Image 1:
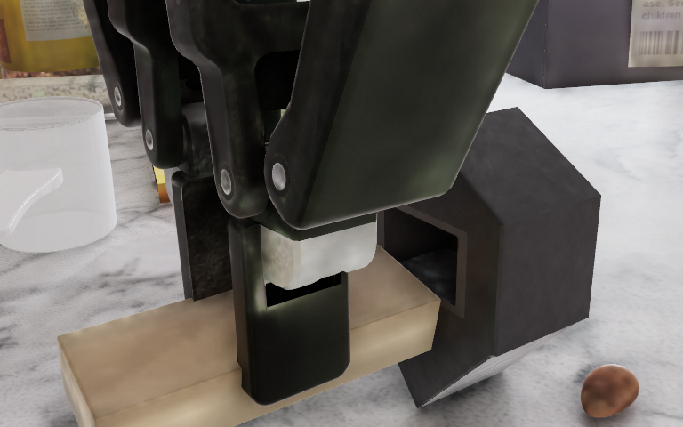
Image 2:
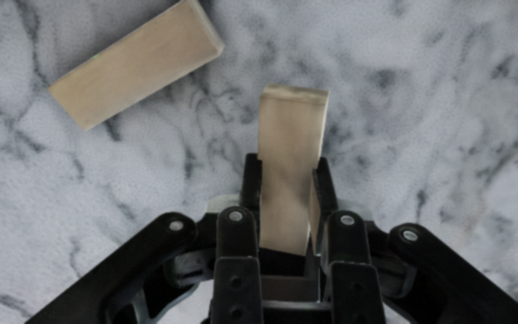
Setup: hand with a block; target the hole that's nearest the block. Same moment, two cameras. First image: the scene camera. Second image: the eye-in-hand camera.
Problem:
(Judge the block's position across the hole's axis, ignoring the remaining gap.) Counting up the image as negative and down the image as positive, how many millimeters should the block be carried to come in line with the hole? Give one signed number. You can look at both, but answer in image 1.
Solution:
-8 mm
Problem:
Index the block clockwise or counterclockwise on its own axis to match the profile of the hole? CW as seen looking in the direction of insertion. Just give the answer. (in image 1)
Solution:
Counterclockwise
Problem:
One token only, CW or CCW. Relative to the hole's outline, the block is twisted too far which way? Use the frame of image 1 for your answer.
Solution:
CW
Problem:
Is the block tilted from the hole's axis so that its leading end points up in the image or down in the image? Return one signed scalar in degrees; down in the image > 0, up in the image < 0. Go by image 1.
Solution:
0
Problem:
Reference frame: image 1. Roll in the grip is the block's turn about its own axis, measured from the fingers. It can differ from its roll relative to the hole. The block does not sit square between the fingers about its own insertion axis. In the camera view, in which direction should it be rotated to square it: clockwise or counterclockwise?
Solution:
Counterclockwise
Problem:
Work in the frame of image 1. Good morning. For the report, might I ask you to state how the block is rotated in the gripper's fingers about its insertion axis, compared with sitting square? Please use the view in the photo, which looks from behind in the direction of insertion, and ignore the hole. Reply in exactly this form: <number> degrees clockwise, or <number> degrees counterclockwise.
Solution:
13 degrees clockwise
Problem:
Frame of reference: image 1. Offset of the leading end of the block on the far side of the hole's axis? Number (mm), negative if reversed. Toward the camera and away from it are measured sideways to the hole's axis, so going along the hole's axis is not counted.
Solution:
+7
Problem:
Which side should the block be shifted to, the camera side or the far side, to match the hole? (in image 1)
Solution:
The camera side, 7 mm.
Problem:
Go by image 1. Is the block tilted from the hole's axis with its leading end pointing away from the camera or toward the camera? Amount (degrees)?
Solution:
0°
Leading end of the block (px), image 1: (404, 295)
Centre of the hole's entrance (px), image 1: (418, 252)
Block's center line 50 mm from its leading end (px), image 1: (205, 362)
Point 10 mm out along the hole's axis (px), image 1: (383, 263)
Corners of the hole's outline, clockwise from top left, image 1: (384, 202), (457, 236), (455, 306), (384, 265)
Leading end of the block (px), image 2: (282, 240)
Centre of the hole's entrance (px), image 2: (279, 261)
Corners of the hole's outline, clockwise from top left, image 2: (251, 247), (306, 249), (309, 277), (249, 274)
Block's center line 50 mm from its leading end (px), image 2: (290, 150)
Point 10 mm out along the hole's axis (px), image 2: (280, 245)
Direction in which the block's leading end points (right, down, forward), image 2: [-0.03, 0.84, 0.54]
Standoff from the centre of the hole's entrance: 3 mm
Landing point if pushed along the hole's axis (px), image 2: (281, 245)
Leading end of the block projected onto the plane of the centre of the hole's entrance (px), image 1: (414, 292)
